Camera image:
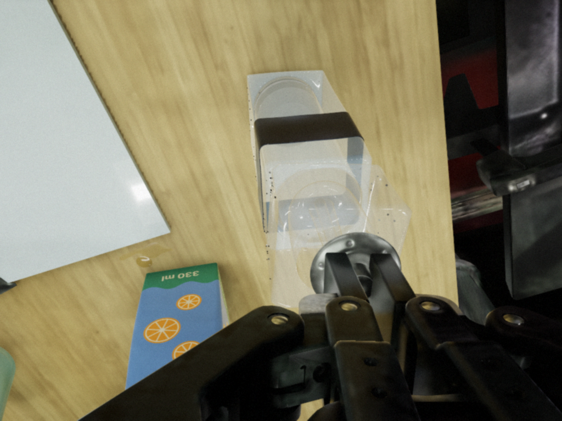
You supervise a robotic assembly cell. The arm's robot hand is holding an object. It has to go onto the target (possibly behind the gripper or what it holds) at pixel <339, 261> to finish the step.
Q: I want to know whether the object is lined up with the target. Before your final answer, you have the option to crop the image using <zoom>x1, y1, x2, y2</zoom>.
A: <zoom>220, 90, 540, 410</zoom>
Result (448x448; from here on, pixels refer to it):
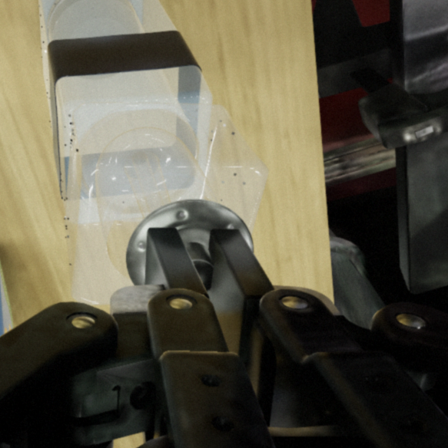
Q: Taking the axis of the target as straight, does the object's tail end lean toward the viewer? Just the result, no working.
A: yes
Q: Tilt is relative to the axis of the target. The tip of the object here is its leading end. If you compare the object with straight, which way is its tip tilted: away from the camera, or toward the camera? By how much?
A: Away from the camera, 10.4 degrees
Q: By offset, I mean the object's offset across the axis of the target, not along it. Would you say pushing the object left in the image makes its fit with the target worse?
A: No
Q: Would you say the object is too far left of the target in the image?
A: No
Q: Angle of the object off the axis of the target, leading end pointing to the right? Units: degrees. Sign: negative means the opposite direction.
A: 2.1
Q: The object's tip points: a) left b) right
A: b
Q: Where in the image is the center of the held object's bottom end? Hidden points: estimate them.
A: x=189, y=255
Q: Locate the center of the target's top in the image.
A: x=167, y=240
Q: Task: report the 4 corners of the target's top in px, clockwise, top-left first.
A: x=84, y=164, x=273, y=164, x=236, y=303, x=71, y=308
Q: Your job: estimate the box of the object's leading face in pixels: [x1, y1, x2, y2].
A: [126, 198, 252, 308]
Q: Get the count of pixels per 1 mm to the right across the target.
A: 3.9
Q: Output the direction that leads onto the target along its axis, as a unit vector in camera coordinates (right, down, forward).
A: [-0.12, -0.54, 0.83]
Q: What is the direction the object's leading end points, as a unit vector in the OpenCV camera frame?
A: [-0.02, -0.41, 0.91]
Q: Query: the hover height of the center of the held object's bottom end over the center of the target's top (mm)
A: 7.0 mm
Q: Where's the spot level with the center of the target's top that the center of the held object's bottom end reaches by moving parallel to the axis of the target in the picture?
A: x=182, y=237
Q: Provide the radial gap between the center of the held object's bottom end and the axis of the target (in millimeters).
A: 4.1 mm
